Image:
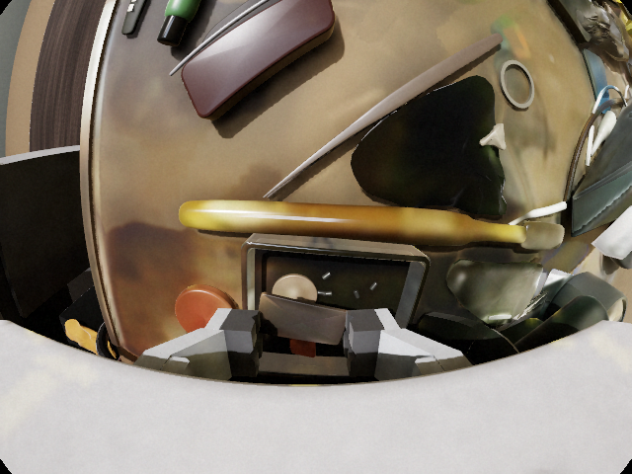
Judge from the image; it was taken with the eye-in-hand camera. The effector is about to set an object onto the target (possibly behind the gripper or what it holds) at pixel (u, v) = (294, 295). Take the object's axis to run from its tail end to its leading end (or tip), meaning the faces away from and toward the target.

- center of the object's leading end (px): (302, 318)
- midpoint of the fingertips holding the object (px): (303, 326)
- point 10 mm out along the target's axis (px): (293, 308)
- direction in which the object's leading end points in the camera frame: [-0.04, -0.28, 0.96]
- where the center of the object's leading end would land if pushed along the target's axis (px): (303, 284)
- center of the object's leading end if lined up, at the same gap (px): (291, 330)
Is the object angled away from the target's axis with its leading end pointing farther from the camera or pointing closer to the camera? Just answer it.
farther
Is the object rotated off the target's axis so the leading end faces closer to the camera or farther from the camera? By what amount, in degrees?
3° farther
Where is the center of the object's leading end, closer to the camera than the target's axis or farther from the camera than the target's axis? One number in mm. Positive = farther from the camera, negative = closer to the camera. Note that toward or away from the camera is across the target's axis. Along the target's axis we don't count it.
-6
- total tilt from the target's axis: 3°
